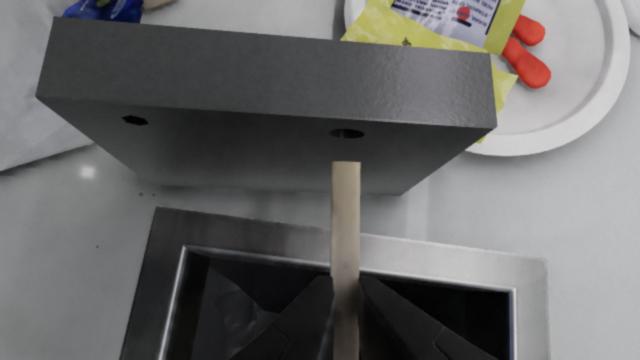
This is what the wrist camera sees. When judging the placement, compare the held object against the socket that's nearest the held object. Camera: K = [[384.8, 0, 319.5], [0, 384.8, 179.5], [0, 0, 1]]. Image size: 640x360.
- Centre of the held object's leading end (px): (345, 162)
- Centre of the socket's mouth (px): (346, 133)
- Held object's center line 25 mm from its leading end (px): (345, 250)
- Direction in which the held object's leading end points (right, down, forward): [0.01, -1.00, 0.02]
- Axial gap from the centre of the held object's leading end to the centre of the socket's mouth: 0.0090 m
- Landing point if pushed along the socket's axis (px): (346, 132)
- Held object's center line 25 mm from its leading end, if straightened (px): (345, 251)

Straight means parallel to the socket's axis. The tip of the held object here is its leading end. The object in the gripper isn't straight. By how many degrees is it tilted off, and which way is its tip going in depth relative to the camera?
14°, tip toward the camera

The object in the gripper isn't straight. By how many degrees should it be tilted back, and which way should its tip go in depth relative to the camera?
14°, tip away from the camera
